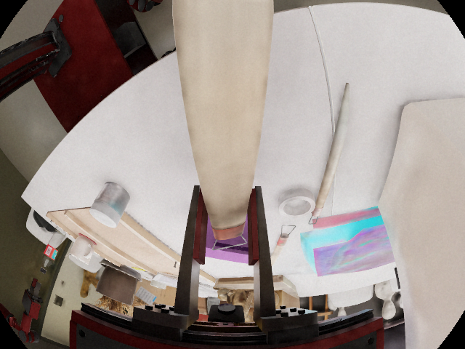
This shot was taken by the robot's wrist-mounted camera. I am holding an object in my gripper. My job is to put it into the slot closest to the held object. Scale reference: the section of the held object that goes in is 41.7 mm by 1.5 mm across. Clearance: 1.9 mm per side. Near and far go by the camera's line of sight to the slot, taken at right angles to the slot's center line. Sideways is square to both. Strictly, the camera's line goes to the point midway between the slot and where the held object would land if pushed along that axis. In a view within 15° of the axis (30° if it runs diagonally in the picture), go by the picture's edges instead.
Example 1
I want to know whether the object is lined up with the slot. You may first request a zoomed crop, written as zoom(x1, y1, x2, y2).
zoom(180, 150, 300, 270)
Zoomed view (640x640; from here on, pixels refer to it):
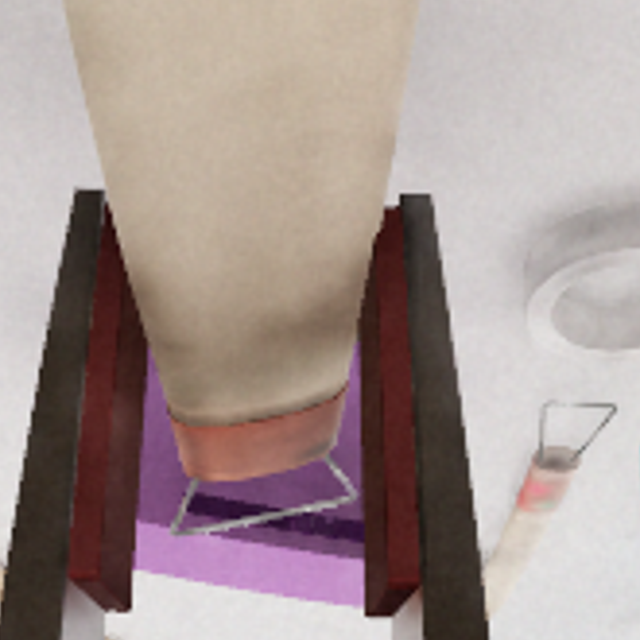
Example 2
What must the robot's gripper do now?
Swing the object's back end 5° right and 10° farther from the camera, pivoting on its leading end. Twist it 20° clockwise, as seen from its back end. Shift the object 3.3 mm right and 4.7 mm farther from the camera. Then push it straight in.
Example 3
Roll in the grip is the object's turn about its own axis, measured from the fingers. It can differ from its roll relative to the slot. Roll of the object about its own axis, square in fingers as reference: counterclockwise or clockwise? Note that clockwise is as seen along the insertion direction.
Counterclockwise
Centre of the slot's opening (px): (280, 519)
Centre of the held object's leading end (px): (264, 518)
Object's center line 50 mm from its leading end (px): (262, 452)
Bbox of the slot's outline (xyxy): [178, 490, 378, 544]
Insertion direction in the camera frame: [-0.16, 0.68, 0.72]
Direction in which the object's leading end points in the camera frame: [-0.01, 0.58, 0.81]
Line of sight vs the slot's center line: 23°
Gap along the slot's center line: 8.2 mm
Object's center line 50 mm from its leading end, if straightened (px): (305, 417)
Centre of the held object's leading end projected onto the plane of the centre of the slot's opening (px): (259, 530)
